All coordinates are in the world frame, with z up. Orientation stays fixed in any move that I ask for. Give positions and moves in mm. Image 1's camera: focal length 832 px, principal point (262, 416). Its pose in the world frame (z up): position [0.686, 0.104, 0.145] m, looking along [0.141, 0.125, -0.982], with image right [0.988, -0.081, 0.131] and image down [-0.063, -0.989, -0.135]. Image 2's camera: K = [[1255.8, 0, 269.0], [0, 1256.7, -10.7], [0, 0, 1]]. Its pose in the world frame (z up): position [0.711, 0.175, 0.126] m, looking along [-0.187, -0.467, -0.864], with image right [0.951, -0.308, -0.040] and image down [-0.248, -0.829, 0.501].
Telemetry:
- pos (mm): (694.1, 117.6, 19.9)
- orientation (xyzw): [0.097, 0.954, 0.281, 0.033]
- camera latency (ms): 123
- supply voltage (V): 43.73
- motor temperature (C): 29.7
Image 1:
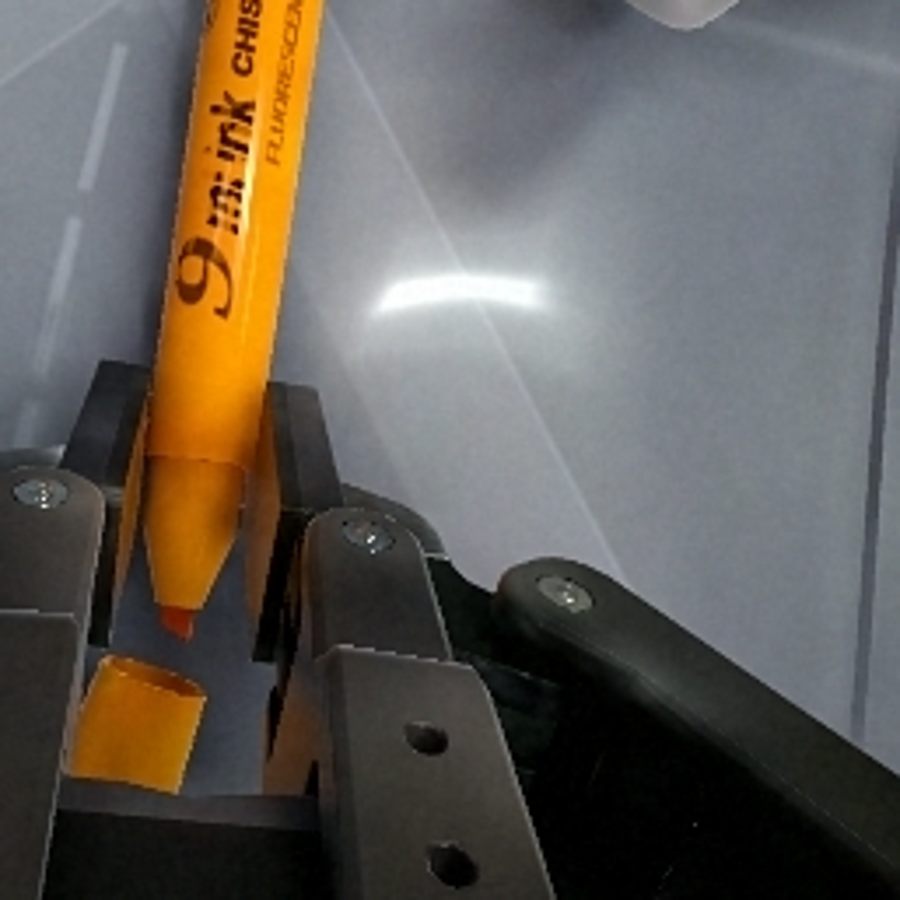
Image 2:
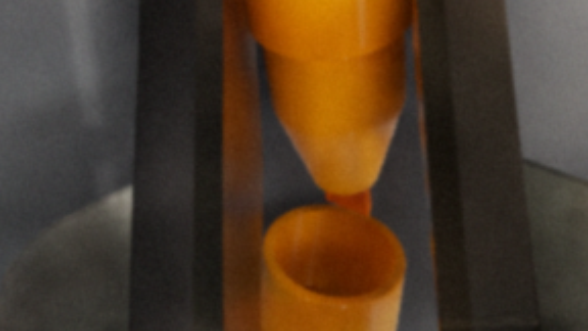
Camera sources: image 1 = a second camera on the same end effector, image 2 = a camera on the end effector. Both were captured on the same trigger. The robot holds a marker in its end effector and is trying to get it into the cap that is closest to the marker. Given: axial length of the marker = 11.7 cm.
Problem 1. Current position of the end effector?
(694.1, 117.6, 19.9)

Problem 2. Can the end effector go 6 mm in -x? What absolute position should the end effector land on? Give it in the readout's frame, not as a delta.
(688.1, 117.6, 19.9)

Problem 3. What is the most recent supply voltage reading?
43.73 V
